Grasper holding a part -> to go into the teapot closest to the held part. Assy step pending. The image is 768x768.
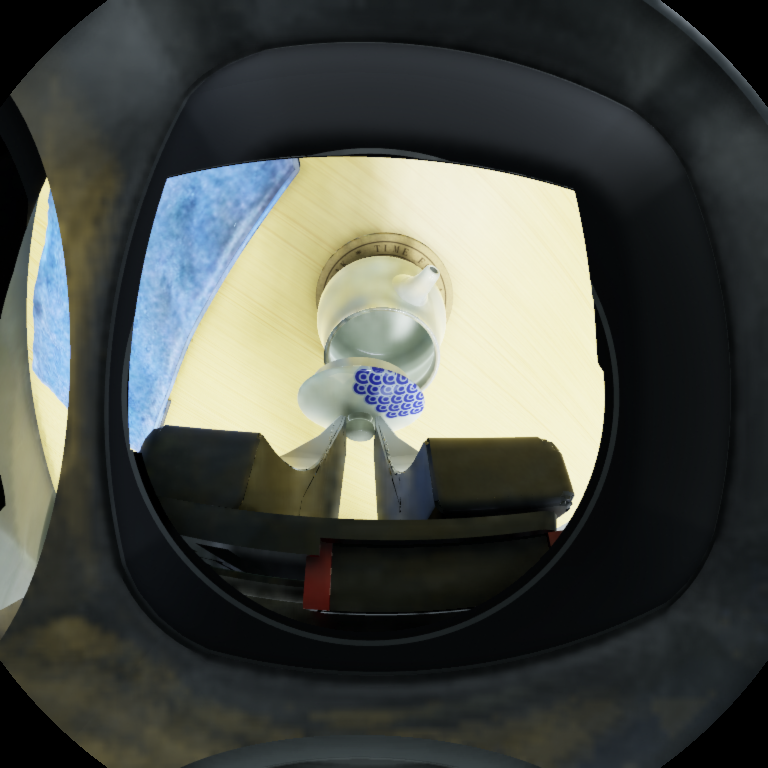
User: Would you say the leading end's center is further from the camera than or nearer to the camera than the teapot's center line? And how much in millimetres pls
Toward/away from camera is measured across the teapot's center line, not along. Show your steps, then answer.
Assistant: Leading end at [361, 387], teapot at [382, 361]
Gap along the axis ≈ 11.8 mm
Pushed straight in, it lands at [362, 374]
Its miss has a component of 13.2 px further from the camera
Scale that way ≈ 1.55 px/mm
Offset = 13.2 / 1.55 = 8.5 mm
Answer: further, 8.5 mm
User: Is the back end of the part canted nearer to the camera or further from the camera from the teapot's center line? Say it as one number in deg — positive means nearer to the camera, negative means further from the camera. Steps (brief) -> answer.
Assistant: Leading end at [361, 387]
20 mm back along its center line: [359, 421]
If it were straight, that would be at [359, 413]
The difference has a component of 9.8 px further from the camera
At about 1.55 px/mm, that's 9.8 / 1.55 = 6.3 mm
Its back end leans asin(6.3 / 20) = 18° that way, so its leading end points nearer to the camera
Answer: -18
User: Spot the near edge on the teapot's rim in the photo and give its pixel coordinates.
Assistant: [384, 311]
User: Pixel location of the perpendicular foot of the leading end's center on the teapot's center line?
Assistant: [382, 374]
